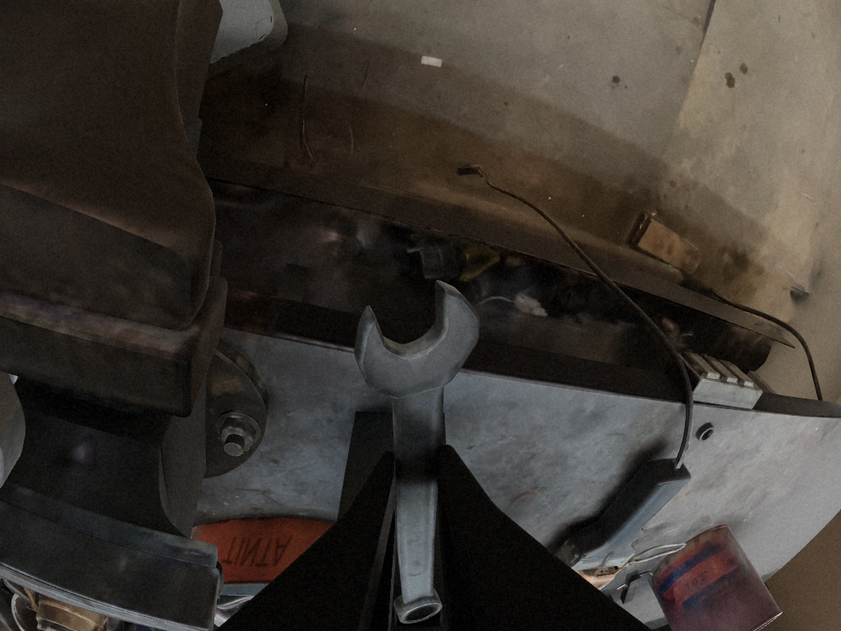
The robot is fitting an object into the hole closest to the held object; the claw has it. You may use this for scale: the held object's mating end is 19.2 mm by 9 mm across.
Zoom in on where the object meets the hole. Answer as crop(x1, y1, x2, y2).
crop(380, 531, 480, 631)
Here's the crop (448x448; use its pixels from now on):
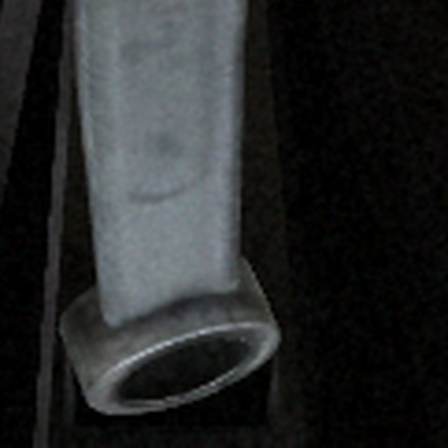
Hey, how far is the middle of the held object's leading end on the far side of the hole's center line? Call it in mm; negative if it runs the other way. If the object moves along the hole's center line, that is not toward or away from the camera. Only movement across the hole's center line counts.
0
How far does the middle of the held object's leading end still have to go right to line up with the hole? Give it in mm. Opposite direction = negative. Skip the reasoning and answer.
0
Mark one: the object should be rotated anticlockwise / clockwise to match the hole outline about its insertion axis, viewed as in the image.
clockwise
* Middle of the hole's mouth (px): (171, 378)
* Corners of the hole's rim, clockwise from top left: (66, 329), (277, 331), (279, 426), (62, 423)
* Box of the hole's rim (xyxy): [62, 329, 279, 426]
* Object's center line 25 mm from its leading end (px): (170, 272)
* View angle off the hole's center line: 20°
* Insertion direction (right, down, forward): [-0.01, 0.86, 0.50]
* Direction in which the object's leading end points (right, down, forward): [-0.01, 0.87, 0.50]
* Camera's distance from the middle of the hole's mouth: 21.0 cm
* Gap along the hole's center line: 3 mm
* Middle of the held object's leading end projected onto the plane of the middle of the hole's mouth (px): (168, 379)
